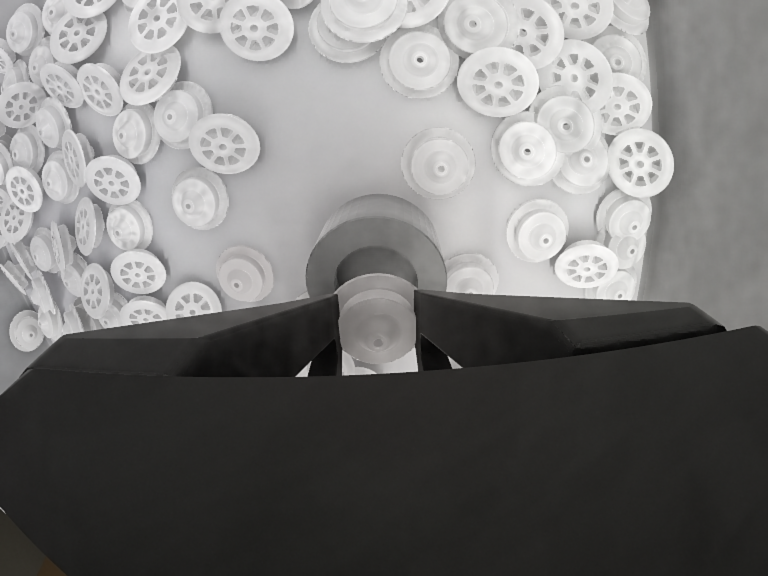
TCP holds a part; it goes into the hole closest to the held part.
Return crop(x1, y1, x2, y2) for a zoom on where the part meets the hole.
crop(270, 170, 540, 440)
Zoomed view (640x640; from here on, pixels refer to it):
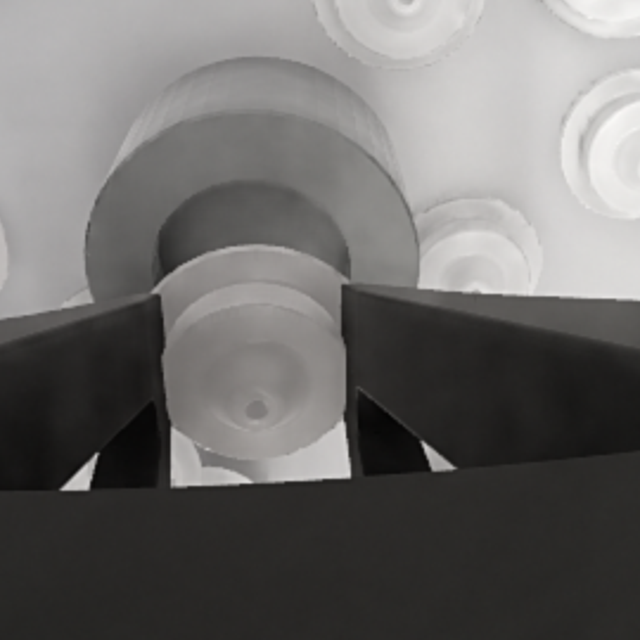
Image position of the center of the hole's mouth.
(250, 272)
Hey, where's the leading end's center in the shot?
(254, 350)
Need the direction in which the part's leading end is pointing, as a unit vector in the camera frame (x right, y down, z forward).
[-0.03, -0.48, 0.88]
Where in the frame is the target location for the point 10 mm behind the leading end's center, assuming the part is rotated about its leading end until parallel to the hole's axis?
(250, 402)
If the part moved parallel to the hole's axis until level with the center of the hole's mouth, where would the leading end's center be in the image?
(263, 235)
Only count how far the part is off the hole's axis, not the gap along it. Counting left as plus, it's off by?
-1.4 mm
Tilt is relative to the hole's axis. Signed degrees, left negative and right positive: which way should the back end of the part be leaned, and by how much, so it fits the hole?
-3°
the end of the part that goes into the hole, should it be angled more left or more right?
right
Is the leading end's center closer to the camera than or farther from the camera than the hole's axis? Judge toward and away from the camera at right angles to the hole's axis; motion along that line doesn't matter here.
Closer
